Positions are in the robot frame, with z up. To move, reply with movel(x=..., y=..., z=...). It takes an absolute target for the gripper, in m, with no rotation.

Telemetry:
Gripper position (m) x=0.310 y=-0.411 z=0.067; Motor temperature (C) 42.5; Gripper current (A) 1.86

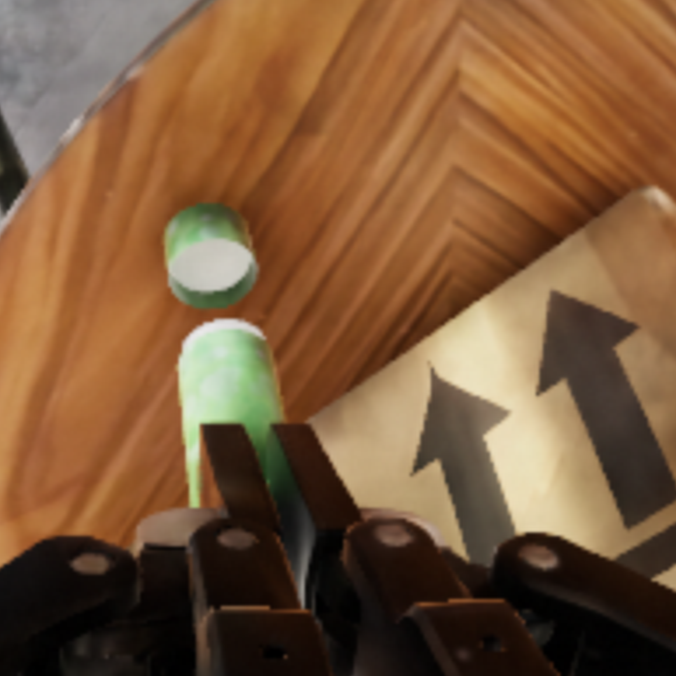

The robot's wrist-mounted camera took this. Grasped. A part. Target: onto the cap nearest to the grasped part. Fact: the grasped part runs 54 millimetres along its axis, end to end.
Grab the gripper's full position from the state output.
x=0.310 y=-0.411 z=0.067
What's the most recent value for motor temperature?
42.5 C
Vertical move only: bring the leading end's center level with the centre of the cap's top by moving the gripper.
movel(x=0.310, y=-0.411, z=0.043)
